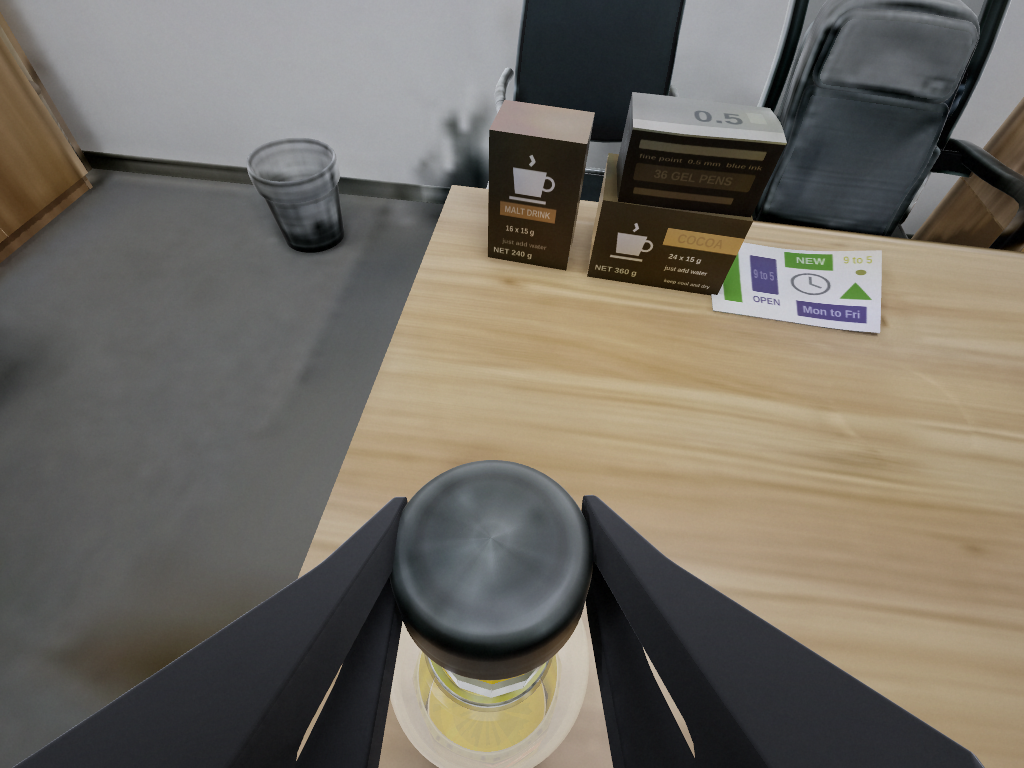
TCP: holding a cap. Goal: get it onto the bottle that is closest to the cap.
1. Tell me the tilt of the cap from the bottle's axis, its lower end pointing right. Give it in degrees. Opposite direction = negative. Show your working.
Lower end at (492, 575)
10 mm back along its center line: (491, 556)
If it were straight, that would be at (493, 560)
The difference has a component of 1.5 px left
At about 4.79 px/mm, that's 1.5 / 4.79 = 0.3 mm
Its tail end leans asin(0.3 / 10) = 2° that way, so its lower end points right
Final answer: 2

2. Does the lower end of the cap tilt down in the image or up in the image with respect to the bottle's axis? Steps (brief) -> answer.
Lower end at (492, 575)
10 mm back along its center line: (491, 556)
If it were straight, that would be at (493, 560)
The difference has a component of 4.5 px up in the image
At about 4.79 px/mm, that's 4.5 / 4.79 = 0.9 mm
Its tail end leans asin(0.9 / 10) = 5° that way, so its lower end points down in the image
Final answer: down

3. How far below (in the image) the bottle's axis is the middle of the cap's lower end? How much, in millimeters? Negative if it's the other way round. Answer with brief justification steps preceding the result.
Lower end at (492, 575), bottle at (493, 615)
Gap along the axis ≈ 35.6 mm
Pushed straight on, it lands at (490, 616)
Its miss has a component of 0.4 px down in the image
Scale that way ≈ 3.83 px/mm
Offset = 0.4 / 3.83 = 0.1 mm
Final answer: 0.1
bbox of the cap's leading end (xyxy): [398, 493, 585, 681]
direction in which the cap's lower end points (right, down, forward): [-0.02, 0.69, 0.73]
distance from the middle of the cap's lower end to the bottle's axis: 0.9 mm
